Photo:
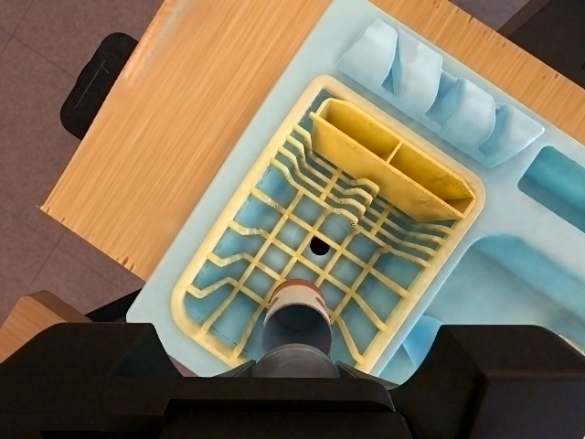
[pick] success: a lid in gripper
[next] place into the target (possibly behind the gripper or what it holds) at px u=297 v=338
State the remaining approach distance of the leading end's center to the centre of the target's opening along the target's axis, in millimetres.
23.1 mm
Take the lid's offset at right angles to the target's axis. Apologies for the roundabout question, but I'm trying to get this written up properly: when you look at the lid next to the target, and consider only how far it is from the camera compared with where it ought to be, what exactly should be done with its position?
Move it closer to the camera
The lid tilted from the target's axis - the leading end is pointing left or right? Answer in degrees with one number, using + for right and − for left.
-2
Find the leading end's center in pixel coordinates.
(295, 376)
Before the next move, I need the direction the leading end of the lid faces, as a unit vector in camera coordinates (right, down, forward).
[0.00, -0.24, 0.97]
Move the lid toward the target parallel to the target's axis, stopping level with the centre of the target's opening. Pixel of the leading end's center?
(296, 352)
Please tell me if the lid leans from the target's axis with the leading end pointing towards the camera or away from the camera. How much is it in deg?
12° towards
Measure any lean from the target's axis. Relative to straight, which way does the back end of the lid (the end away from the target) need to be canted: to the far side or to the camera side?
Camera side
